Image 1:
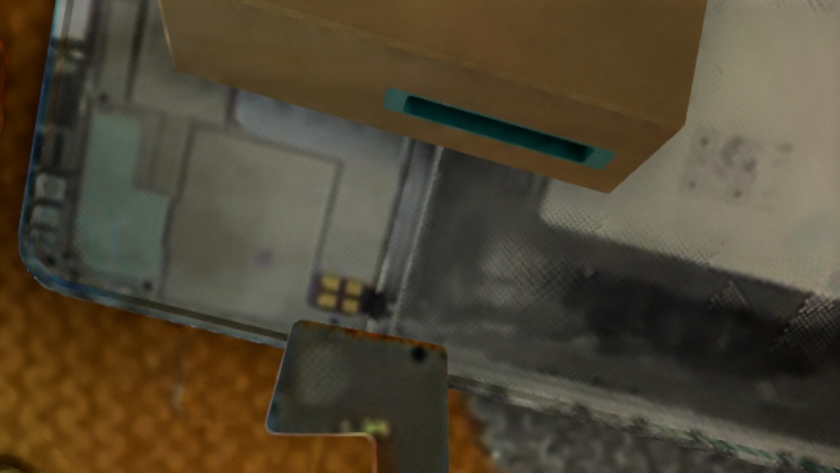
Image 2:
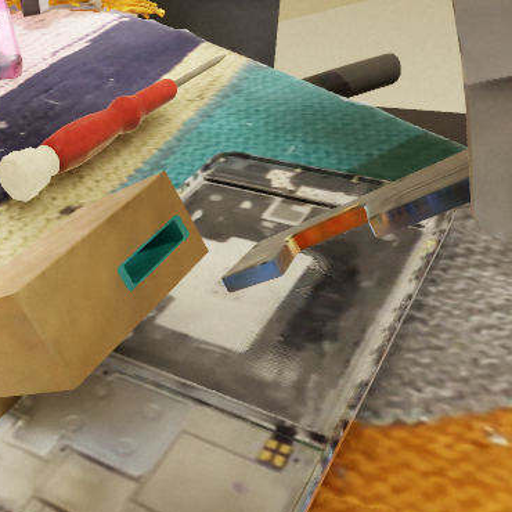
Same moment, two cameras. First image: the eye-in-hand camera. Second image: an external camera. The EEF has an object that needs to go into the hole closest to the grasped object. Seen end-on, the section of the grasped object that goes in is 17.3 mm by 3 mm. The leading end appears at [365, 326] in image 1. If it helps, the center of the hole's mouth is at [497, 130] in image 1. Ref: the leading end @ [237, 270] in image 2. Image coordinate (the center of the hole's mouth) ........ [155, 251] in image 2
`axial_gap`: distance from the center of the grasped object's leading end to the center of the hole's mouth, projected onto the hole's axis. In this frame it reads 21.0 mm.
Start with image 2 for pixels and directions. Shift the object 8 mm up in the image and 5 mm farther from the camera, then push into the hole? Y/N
No. Tilt the object's tail end 7.4° down in the image and 10.1° closer to the camera, pivoting on its leading end. Turn it 5.1° counterclockwise, as seen from its tail end. Then make that move, and guide it straight in.
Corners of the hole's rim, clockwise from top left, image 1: [408, 94], [596, 148], [582, 163], [402, 111]
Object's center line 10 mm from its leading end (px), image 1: [360, 432]
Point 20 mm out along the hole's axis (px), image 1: [450, 327]
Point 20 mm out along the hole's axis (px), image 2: [237, 224]
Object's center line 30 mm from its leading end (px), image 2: [425, 192]
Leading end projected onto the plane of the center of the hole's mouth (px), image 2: [148, 293]
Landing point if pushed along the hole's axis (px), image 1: [417, 128]
